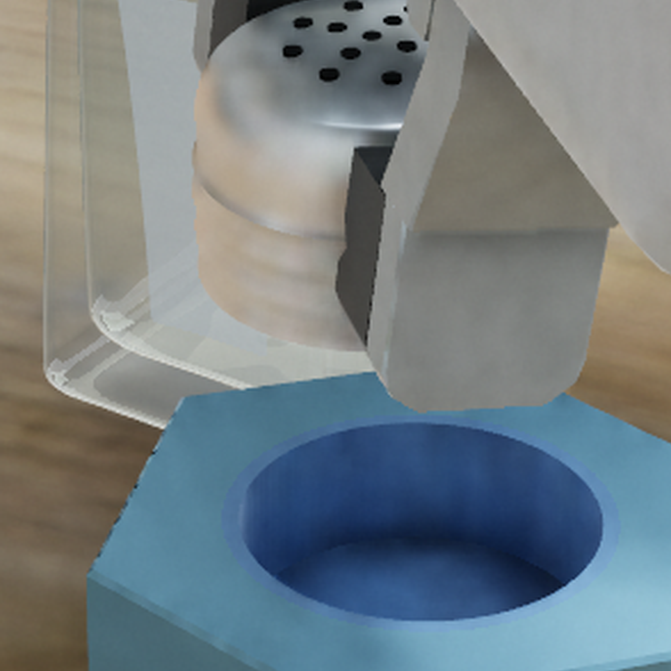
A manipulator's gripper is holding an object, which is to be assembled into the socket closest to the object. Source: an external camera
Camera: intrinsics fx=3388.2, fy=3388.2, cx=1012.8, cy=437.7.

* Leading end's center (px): (381, 256)
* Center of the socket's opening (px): (423, 517)
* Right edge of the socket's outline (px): (603, 522)
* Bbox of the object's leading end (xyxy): [197, 168, 560, 351]
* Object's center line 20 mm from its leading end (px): (373, 60)
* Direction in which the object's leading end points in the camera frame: [-0.07, 0.83, 0.55]

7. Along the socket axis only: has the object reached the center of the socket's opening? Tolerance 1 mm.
No
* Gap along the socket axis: 24.7 mm
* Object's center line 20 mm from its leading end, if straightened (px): (386, 58)
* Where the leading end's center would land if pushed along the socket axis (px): (374, 483)

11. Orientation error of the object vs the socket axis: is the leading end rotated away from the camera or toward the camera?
Away

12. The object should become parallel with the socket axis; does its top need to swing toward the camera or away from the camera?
Away

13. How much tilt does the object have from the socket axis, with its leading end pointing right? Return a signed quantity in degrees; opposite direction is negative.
3

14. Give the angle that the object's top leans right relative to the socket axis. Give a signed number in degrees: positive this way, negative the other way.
-3

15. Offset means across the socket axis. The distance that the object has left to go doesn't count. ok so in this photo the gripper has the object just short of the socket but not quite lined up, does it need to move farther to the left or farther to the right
farther to the right

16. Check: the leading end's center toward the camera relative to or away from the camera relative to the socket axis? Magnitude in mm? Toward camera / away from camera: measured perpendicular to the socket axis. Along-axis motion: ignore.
Away, 5.7 mm

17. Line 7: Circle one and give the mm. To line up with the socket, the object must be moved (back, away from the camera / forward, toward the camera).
Forward, toward the camera, 5.7 mm
